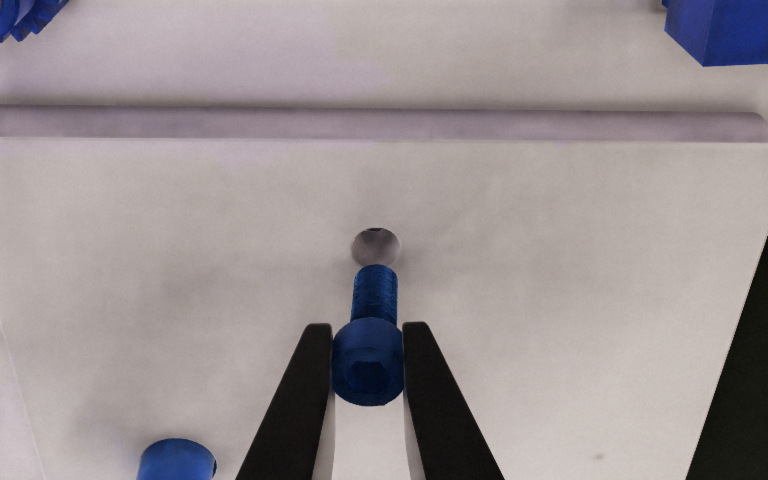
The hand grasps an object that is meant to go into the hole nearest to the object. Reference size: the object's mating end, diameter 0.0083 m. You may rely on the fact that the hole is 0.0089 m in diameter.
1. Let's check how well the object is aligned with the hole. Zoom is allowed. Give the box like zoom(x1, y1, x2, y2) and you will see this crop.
zoom(230, 200, 460, 430)
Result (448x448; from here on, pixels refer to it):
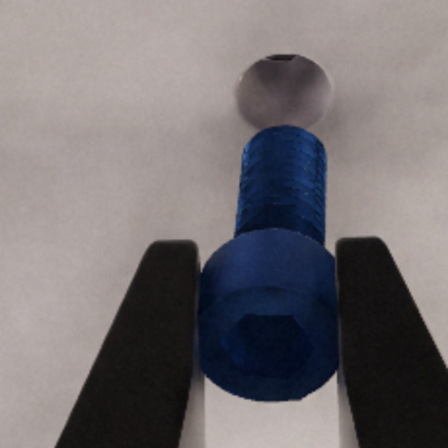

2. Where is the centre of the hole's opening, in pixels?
(284, 95)

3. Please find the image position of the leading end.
(284, 157)

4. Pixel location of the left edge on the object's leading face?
(242, 158)

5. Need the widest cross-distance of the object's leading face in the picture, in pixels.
85

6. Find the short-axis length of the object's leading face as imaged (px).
69

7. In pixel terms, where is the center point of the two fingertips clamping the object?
(256, 268)

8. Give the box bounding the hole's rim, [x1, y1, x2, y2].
[238, 56, 329, 133]

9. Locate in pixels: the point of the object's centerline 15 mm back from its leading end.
(277, 251)

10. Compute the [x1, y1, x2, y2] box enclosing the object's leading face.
[242, 122, 327, 192]

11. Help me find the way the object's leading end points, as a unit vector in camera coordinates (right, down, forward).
[0.04, -0.51, 0.86]

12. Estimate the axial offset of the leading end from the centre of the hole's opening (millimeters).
4.4

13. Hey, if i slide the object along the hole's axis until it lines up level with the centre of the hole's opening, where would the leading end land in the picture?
(283, 132)

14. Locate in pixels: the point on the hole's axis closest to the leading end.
(285, 120)

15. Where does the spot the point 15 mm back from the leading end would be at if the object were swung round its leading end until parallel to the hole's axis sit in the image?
(291, 255)

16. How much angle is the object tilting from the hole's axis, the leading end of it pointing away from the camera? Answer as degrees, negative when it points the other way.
2

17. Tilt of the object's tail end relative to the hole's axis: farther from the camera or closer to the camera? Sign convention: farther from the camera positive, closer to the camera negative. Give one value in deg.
-2

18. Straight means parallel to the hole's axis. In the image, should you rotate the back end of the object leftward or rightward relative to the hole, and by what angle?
Rightward, 5°

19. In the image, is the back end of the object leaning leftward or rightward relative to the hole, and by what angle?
Leftward, 5°

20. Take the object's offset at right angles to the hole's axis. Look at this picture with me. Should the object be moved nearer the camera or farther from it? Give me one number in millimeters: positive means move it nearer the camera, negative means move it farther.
+4.3 mm

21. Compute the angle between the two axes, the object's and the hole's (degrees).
5
